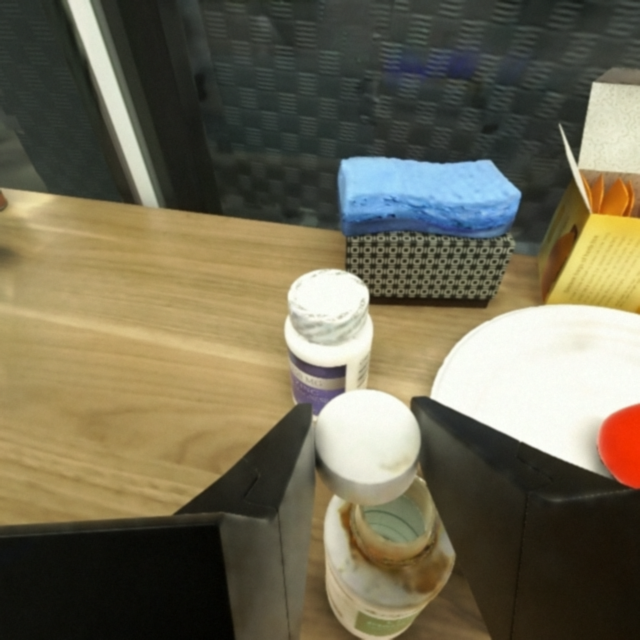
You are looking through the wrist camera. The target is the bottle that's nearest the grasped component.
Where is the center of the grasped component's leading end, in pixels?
[365, 454]
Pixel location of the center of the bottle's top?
[396, 504]
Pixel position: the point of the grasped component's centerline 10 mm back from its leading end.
[366, 433]
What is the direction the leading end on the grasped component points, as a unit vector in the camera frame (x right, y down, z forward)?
[0.05, 0.75, 0.67]
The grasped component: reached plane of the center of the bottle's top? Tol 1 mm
no
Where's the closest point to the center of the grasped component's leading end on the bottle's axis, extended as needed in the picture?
[405, 478]
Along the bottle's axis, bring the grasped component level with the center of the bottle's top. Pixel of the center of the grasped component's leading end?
[361, 482]
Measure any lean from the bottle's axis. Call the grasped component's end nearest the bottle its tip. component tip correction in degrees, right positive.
-3
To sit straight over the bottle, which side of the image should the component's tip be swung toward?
Left
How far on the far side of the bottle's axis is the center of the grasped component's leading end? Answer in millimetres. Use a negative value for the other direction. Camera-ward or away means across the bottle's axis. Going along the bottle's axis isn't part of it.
+3.3
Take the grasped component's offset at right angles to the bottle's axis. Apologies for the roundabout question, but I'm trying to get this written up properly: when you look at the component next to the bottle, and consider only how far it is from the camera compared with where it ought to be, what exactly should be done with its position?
Move it closer to the camera
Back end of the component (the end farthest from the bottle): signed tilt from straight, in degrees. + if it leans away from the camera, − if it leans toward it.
3°
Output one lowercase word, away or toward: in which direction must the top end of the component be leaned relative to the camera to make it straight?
toward
